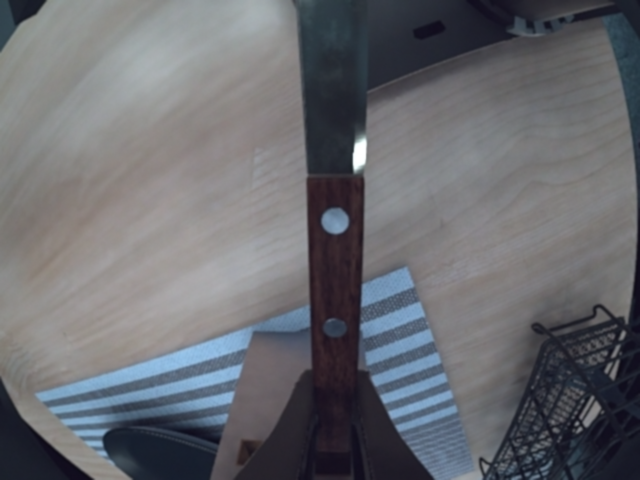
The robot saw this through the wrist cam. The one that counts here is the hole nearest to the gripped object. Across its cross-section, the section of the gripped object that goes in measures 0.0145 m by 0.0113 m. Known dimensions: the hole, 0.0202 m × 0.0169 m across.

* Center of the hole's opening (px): [334, 456]
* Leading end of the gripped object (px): [333, 441]
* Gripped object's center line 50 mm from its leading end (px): [335, 352]
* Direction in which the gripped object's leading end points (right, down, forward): [0.02, 0.92, 0.40]
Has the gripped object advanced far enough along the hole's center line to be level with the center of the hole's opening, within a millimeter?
No
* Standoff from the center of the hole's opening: 0.0074 m
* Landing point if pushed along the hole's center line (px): [333, 450]
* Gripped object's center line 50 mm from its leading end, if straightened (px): [332, 351]
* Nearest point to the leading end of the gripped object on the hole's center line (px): [334, 447]
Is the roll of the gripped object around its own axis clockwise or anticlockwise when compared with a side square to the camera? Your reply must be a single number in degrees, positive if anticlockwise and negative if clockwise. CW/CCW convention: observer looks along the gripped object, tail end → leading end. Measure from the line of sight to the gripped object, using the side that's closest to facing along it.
-2
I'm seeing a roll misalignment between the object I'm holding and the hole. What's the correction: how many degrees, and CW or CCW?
3° CCW
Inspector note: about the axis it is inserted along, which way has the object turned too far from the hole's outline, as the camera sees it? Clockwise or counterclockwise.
clockwise
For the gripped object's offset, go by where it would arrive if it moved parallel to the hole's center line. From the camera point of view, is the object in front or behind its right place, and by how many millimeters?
Behind, 2.7 mm
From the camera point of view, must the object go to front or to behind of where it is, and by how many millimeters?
To front, 2.7 mm
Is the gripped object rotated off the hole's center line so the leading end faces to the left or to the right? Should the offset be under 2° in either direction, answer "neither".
neither
